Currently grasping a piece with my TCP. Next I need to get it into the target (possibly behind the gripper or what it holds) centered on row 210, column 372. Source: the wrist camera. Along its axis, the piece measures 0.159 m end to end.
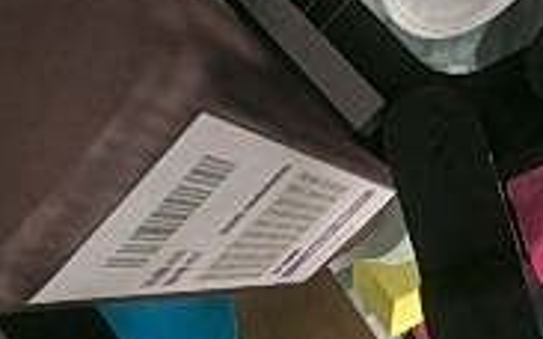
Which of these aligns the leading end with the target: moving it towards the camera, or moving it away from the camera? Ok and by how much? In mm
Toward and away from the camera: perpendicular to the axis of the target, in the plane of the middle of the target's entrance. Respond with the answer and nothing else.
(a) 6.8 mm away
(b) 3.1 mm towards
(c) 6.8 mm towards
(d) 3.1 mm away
b
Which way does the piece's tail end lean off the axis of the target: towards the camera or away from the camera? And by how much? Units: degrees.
Towards, 19°
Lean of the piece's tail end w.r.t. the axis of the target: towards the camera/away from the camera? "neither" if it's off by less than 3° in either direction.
Towards
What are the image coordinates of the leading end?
(354, 201)
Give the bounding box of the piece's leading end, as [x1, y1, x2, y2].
[314, 159, 395, 244]
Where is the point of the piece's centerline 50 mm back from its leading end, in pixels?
(304, 185)
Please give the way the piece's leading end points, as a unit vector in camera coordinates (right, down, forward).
[0.31, 0.01, 0.95]
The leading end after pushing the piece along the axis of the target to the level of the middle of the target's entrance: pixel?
(367, 206)
